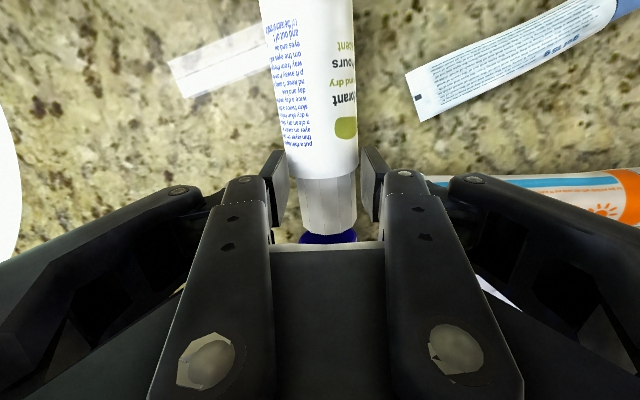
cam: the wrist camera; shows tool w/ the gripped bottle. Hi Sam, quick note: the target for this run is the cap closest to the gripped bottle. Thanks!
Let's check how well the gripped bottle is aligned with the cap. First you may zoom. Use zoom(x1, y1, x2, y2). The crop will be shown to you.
zoom(140, 0, 460, 320)
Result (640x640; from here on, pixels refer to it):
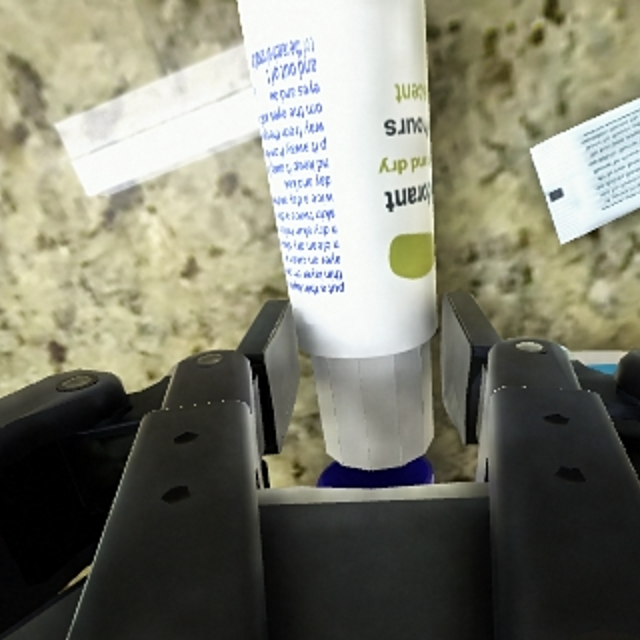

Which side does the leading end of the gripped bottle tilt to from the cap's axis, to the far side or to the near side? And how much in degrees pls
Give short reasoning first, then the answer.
If it were straight, the gripped bottle would be seen about 66° from end-on
It's seen about 57° from end-on
Its rear end leans 66 - 57 = 9° to the near side, so its leading end points to the far side
Final answer: 9° to the far side

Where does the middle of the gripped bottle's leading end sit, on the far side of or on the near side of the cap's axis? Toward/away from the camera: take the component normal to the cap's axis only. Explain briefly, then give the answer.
Leading end at x=378, y=437, cap at x=374, y=473
Gap along the axis ≈ 14.1 mm
Pushed straight in, it lands at x=383, y=479
Its miss has a component of 6.0 px to the near side
Scale that way ≈ 1.54 px/mm
Offset = 6.0 / 1.54 = 3.9 mm
Final answer: near side

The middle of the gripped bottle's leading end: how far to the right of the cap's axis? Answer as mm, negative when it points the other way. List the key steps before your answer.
Leading end at x=378, y=437, cap at x=374, y=473
Gap along the axis ≈ 14.1 mm
Pushed straight in, it lands at x=383, y=479
Its miss has a component of 7.5 px right
Scale that way ≈ 3.19 px/mm
Offset = 7.5 / 3.19 = 2.4 mm
Final answer: 2.4
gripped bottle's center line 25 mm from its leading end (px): x=370, y=361
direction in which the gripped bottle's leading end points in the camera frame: [0.11, 0.88, 0.47]
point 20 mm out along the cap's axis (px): x=368, y=415
